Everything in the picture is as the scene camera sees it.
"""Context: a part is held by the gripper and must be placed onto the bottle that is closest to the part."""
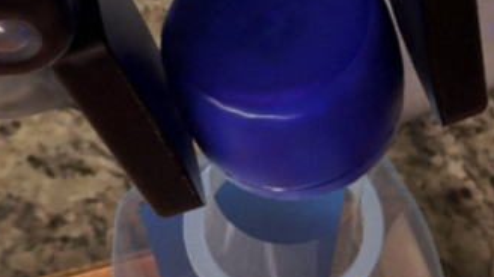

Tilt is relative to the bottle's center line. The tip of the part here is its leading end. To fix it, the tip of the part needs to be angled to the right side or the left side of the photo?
It needs to be angled to the left side.

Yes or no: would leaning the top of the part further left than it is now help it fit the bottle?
no

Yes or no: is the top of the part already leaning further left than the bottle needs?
yes

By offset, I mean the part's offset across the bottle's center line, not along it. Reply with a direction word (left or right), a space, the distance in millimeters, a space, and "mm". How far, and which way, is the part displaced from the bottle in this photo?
right 1.5 mm

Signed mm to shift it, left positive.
1.5 mm

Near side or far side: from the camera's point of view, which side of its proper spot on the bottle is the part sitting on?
Far side
